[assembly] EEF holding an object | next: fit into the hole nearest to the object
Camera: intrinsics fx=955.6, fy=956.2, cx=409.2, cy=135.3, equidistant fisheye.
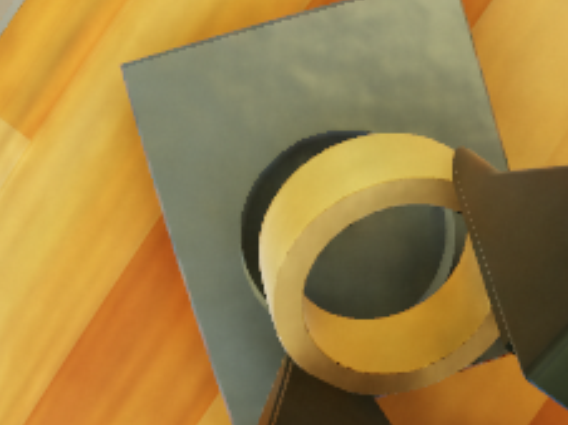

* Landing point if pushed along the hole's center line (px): [364, 227]
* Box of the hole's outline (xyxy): [239, 129, 455, 344]
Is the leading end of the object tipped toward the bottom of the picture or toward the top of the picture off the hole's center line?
Up
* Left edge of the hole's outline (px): [239, 239]
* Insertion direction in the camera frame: [-0.15, -0.02, 0.99]
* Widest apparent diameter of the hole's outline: 217 px
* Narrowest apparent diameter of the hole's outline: 213 px
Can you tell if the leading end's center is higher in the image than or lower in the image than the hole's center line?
Higher
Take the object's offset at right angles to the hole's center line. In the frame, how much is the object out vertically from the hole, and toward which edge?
2.0 mm, toward the top edge
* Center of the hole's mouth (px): [348, 238]
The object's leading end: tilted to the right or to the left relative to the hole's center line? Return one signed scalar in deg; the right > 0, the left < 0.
-7
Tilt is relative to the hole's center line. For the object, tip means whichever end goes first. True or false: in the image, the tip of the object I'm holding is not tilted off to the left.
False
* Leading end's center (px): [378, 243]
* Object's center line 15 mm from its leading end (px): [402, 293]
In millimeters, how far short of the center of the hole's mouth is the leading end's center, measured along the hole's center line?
Can't tell exactly when looking along the axis: about 14 to 33 mm. A side view would settle it.
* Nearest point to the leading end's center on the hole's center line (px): [359, 255]
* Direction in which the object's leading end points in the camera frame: [-0.27, -0.41, 0.87]
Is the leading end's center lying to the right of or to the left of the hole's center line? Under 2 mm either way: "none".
Right
